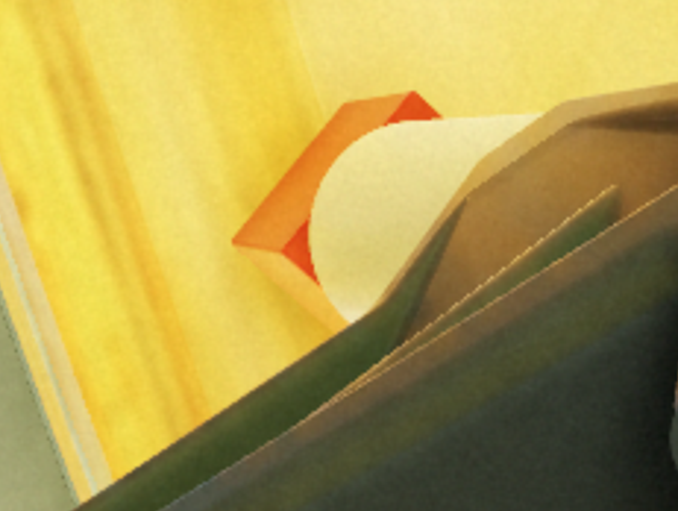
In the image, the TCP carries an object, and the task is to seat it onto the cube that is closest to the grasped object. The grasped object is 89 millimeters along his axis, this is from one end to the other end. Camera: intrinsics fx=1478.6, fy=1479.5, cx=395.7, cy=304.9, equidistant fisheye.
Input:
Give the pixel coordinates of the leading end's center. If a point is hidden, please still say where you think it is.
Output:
[413, 233]

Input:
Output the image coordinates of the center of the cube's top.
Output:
[428, 240]

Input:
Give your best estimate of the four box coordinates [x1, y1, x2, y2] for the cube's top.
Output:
[279, 86, 566, 391]

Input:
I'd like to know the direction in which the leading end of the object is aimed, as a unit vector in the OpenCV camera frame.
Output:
[-0.34, -0.09, 0.94]

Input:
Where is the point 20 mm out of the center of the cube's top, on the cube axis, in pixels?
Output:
[488, 245]

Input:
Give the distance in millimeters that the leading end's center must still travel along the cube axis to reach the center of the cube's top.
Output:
2 mm

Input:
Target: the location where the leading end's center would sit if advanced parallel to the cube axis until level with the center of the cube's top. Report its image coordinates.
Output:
[408, 232]

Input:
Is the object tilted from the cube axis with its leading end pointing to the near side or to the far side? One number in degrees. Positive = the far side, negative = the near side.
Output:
0

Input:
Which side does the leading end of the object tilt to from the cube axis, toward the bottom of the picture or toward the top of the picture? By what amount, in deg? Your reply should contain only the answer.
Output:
1 degree up

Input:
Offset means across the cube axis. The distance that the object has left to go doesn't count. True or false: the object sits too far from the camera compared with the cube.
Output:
False

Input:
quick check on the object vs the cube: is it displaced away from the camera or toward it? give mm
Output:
toward the camera, 3 mm
